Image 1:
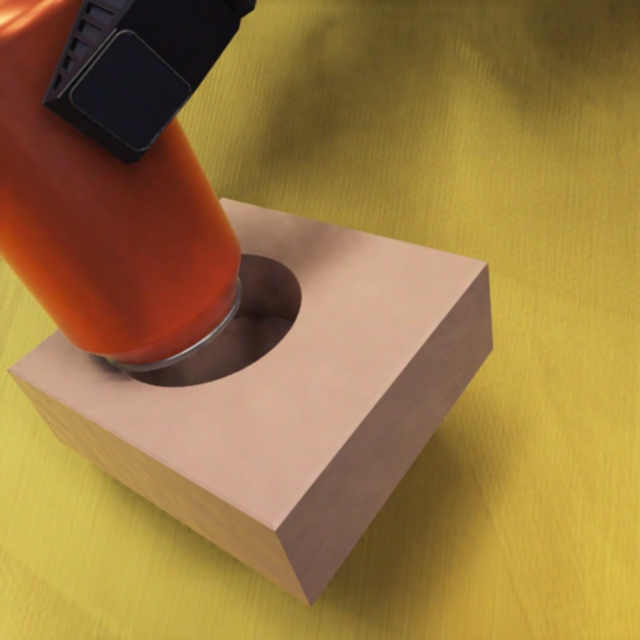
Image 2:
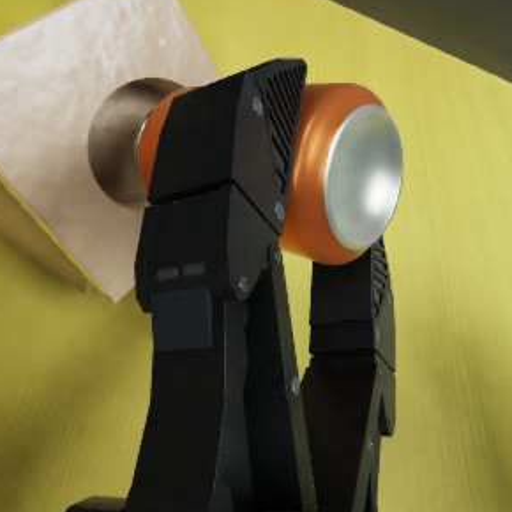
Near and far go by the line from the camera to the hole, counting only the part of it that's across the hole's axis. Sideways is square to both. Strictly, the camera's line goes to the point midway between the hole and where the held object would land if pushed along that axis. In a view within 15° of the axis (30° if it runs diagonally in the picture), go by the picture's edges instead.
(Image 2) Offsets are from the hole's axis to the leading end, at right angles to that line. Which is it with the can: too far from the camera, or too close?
Too far from the camera, 11.5 mm.
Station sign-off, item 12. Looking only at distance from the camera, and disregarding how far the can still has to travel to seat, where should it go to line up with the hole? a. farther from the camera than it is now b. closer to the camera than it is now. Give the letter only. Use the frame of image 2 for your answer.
b
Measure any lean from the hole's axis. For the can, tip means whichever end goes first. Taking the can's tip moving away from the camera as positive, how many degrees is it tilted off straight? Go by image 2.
-7°
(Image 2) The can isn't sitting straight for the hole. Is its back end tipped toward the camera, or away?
Away
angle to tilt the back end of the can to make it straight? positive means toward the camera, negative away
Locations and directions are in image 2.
+7°
